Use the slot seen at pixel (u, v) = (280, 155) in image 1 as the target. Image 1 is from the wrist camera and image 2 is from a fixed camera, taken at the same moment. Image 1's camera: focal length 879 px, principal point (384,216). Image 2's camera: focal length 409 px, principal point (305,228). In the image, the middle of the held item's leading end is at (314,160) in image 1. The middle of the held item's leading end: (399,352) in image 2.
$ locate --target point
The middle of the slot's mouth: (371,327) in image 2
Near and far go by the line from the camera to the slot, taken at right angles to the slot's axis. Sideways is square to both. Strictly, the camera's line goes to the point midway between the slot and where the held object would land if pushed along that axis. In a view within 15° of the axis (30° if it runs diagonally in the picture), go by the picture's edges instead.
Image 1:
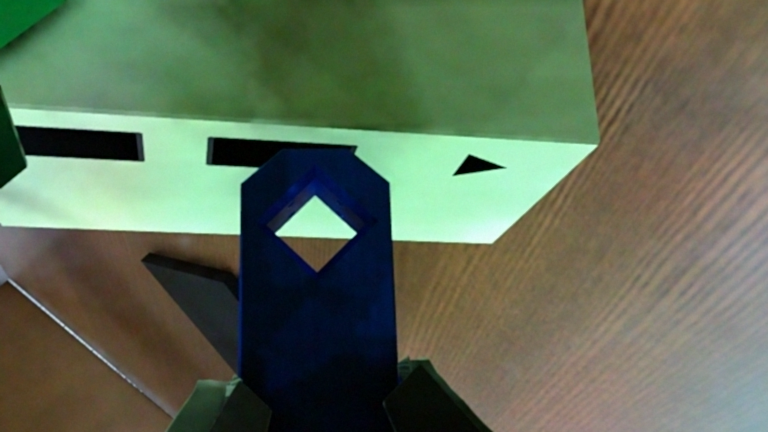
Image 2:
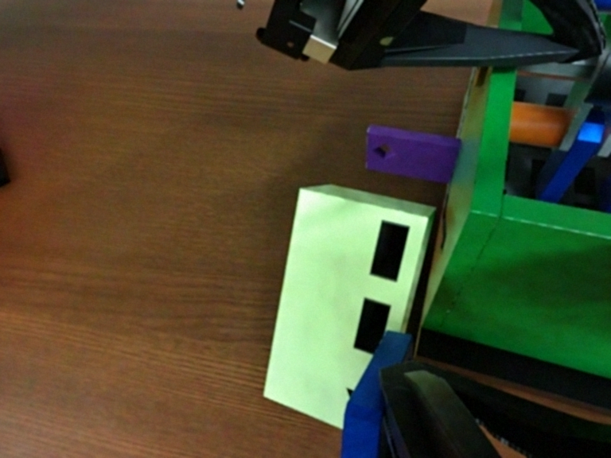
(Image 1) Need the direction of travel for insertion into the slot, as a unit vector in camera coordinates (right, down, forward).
[-0.03, -0.94, 0.33]

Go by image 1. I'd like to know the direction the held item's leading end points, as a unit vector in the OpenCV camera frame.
[-0.04, -0.95, 0.31]

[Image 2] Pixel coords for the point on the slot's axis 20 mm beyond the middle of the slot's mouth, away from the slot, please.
(358,349)

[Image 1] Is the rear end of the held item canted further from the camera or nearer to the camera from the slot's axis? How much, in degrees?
Further, 1 degree

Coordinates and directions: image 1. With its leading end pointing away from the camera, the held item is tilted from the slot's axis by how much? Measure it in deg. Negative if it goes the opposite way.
-1

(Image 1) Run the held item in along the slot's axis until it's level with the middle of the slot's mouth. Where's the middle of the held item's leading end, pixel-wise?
(314,121)

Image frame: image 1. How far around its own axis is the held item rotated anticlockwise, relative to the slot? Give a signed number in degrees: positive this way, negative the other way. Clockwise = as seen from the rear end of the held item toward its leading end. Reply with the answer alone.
8

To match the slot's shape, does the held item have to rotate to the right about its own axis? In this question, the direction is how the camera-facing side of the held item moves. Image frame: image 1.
Yes

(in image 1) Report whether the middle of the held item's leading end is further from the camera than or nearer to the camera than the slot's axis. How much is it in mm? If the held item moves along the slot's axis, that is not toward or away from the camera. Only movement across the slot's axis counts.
Nearer, 11 mm

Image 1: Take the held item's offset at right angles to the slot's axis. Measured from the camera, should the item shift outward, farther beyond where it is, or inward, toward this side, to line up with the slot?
Outward

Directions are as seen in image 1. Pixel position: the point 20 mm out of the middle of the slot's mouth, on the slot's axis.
(279,294)

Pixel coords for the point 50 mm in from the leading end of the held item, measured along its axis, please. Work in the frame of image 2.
(361,444)

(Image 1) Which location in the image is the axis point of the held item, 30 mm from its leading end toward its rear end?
(319,401)

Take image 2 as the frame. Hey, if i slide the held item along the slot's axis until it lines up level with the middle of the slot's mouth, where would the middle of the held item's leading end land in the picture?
(402,345)

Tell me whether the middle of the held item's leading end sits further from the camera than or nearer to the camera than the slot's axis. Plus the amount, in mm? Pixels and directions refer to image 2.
Further, 1 mm

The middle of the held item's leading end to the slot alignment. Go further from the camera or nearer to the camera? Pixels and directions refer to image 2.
Nearer

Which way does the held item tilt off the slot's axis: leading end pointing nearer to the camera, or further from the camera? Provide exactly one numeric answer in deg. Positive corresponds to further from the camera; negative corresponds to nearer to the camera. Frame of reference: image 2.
-1

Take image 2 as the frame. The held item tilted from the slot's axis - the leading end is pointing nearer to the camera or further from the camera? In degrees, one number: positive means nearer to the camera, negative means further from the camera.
1
